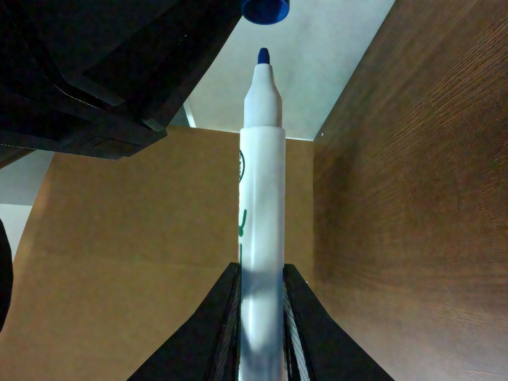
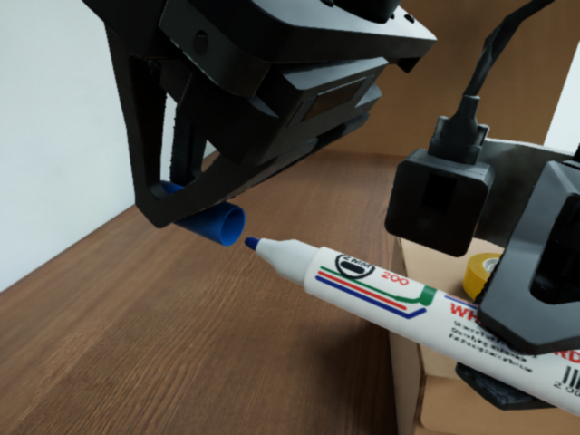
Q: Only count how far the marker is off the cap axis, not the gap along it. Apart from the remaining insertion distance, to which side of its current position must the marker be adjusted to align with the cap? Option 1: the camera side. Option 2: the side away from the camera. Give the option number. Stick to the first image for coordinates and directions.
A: 1
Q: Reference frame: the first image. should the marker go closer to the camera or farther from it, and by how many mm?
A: closer to the camera, 5 mm
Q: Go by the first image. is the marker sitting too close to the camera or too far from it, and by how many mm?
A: too far from the camera, 5 mm
